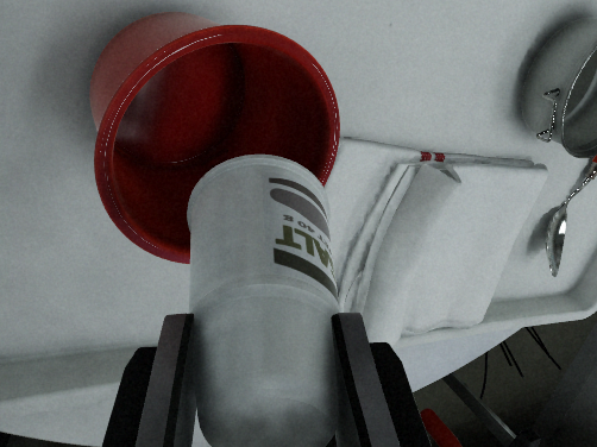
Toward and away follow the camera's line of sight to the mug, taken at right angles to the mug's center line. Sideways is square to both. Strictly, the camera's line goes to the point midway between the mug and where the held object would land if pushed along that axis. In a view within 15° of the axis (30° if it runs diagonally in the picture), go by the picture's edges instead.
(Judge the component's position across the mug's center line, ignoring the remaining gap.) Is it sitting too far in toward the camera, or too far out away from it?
Too far out away from it
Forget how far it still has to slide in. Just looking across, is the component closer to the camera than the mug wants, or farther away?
farther away
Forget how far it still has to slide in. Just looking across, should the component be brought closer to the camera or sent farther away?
closer
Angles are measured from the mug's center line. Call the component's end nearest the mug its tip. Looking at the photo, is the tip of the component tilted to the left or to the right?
To the right.
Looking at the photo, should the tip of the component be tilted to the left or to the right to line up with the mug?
To the left.
